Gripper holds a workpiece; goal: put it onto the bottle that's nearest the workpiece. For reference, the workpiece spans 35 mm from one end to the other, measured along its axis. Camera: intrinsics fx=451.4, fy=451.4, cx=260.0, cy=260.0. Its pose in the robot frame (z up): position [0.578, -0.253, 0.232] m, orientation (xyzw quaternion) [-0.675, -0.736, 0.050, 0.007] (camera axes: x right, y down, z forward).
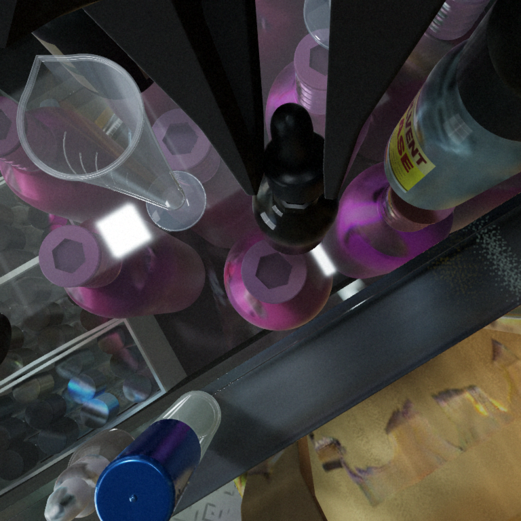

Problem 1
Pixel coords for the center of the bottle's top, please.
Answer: [296, 185]

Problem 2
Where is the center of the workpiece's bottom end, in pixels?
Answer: [299, 175]

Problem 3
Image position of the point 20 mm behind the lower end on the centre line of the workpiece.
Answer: [293, 143]

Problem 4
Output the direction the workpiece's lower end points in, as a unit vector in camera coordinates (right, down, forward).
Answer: [0.16, 0.28, 0.95]

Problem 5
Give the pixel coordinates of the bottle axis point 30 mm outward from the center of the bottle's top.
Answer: [299, 159]

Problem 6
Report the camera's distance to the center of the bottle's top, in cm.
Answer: 16.1 cm

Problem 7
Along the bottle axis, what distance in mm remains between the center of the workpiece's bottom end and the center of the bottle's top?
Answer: Can't tell exactly from nearly end-on: about 4 to 21 mm. A side view would settle it.

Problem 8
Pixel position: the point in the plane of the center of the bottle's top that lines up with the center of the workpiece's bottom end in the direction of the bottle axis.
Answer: [298, 179]

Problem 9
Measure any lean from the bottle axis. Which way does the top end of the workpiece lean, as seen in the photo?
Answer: Left

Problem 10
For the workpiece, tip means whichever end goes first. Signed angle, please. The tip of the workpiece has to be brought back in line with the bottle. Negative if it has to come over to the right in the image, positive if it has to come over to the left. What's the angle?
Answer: 6°

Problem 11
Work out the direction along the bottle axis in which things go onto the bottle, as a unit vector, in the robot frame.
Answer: [0.00, 0.00, -1.00]

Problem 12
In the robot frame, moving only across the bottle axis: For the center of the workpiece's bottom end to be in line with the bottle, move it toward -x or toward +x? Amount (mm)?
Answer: +x, 2 mm

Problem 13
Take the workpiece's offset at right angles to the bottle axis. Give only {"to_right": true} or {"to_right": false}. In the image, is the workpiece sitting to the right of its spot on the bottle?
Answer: {"to_right": true}

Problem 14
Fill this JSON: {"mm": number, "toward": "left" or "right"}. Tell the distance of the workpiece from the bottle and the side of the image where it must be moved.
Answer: {"mm": 1, "toward": "left"}

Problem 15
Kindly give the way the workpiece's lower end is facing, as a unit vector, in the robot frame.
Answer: [0.20, 0.12, -0.97]

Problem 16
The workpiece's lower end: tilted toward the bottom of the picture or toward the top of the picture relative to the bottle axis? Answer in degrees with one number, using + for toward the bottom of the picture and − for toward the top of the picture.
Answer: 12

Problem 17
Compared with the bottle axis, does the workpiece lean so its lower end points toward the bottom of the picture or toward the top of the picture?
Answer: Down

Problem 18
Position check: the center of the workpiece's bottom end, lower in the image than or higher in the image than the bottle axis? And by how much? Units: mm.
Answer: Higher, 2 mm

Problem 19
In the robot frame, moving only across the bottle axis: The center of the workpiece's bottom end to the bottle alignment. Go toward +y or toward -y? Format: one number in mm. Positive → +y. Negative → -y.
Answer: 0

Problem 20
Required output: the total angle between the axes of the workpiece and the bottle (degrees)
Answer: 13 degrees
